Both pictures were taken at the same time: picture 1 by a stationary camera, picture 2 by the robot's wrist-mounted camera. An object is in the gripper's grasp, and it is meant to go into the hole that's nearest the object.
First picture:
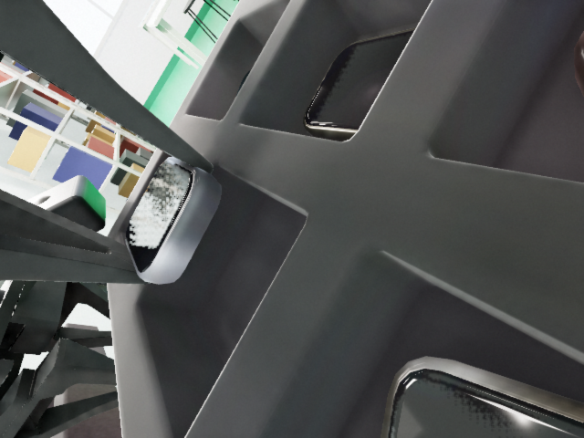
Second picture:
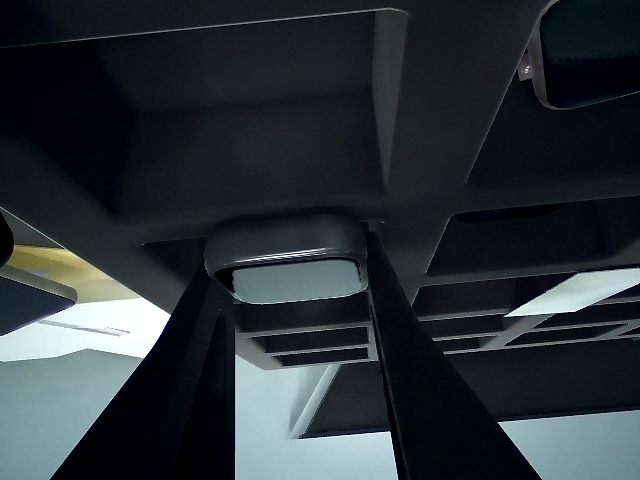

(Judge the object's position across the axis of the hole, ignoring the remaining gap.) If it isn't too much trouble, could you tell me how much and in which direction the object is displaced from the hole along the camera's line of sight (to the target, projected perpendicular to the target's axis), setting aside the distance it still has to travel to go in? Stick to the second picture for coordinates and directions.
24.7 mm toward the camera
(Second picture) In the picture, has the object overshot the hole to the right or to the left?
It has overshot to the right.
